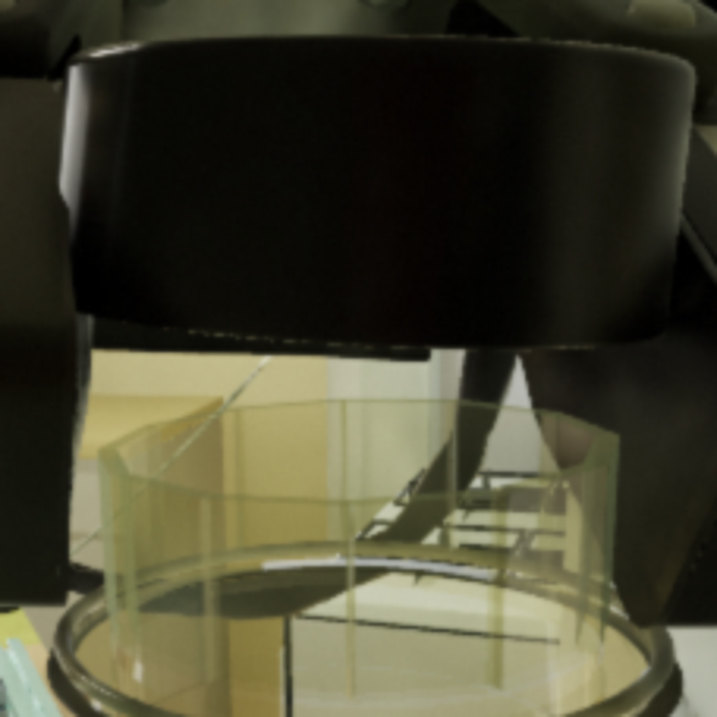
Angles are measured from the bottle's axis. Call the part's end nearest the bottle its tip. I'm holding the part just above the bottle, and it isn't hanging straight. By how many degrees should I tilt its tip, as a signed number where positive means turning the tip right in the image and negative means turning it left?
6°
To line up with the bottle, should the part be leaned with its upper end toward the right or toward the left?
Its upper end should be leaned toward the left.
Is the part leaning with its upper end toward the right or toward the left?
Its upper end is leaning toward the right.
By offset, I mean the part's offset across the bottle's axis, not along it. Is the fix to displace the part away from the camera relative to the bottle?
No
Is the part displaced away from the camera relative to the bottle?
Yes
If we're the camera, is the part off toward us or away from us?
away from us
